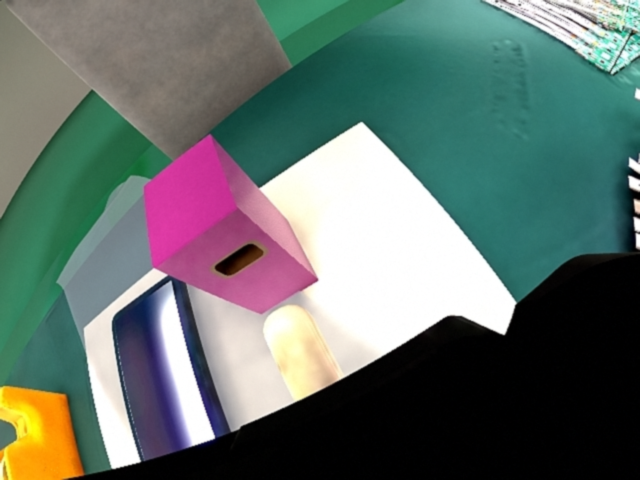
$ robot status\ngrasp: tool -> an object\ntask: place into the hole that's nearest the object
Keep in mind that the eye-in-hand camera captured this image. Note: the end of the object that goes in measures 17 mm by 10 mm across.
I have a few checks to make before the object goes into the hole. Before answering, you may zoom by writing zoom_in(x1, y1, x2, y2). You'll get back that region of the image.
zoom_in(150, 150, 400, 400)
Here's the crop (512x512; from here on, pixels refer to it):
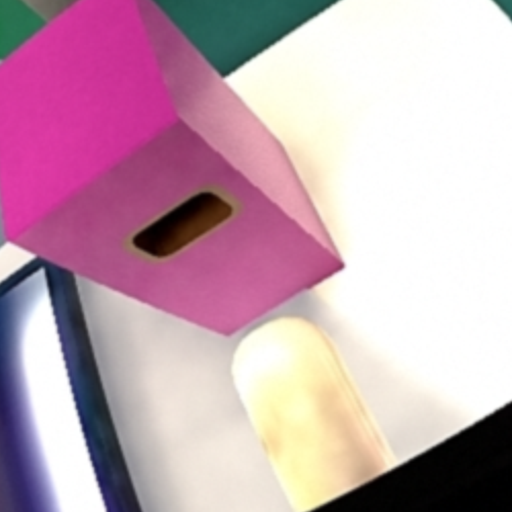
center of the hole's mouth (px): [182, 226]
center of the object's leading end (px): [269, 329]
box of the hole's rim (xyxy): [126, 187, 238, 260]
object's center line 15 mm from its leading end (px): [306, 408]
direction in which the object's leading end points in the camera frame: [-0.44, -0.74, 0.51]
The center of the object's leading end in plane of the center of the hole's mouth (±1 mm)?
no
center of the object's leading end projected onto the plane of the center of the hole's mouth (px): [214, 200]
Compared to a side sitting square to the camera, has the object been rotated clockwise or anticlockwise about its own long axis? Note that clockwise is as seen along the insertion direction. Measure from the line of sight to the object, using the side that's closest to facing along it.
anticlockwise
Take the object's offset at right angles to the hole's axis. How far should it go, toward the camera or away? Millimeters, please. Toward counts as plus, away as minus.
-4.2 mm
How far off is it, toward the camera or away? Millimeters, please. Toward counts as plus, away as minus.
+4.2 mm
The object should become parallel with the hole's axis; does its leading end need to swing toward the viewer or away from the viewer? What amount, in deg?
0°
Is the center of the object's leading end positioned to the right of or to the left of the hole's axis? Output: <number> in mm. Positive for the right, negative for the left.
7.4
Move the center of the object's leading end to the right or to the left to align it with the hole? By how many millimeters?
7.4 mm left
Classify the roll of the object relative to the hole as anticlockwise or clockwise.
clockwise
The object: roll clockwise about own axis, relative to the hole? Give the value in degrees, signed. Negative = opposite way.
5
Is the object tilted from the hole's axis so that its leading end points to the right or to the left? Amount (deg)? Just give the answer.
1° left
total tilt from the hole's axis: 1°
